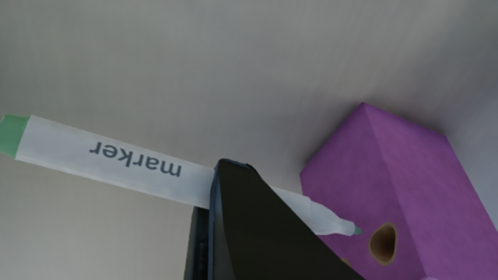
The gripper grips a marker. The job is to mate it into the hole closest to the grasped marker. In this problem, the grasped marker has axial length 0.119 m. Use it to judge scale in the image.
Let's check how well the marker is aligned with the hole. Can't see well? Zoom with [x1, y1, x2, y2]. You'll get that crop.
[290, 120, 450, 280]
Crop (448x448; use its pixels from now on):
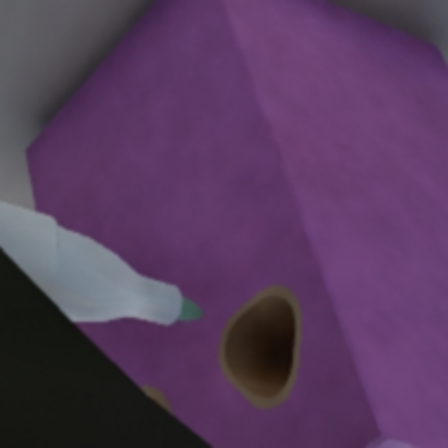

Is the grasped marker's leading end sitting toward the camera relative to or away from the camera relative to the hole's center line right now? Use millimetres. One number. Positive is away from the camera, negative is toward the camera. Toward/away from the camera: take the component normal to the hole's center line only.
3.7

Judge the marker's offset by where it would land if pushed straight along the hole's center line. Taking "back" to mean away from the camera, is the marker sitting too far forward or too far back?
too far back

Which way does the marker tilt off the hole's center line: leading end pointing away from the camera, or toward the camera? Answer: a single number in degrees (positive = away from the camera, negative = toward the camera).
0.0
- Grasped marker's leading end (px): (200, 314)
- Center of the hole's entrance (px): (261, 346)
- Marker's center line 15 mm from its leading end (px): (104, 287)
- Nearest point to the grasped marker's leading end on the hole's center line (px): (215, 333)
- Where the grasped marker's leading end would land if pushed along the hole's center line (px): (246, 326)
